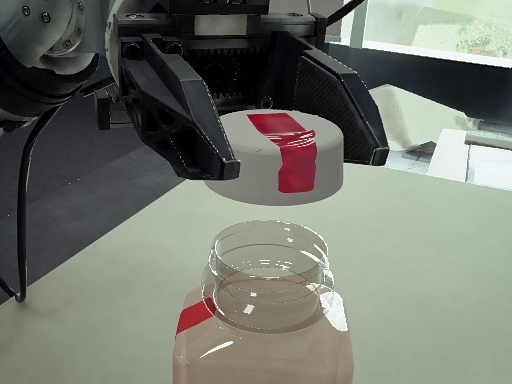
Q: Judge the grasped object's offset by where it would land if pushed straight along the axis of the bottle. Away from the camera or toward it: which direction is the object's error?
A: Away from the camera.

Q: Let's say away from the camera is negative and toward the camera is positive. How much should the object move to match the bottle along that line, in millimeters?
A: +1.7 mm

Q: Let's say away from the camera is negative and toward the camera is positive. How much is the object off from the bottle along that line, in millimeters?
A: -1.7 mm
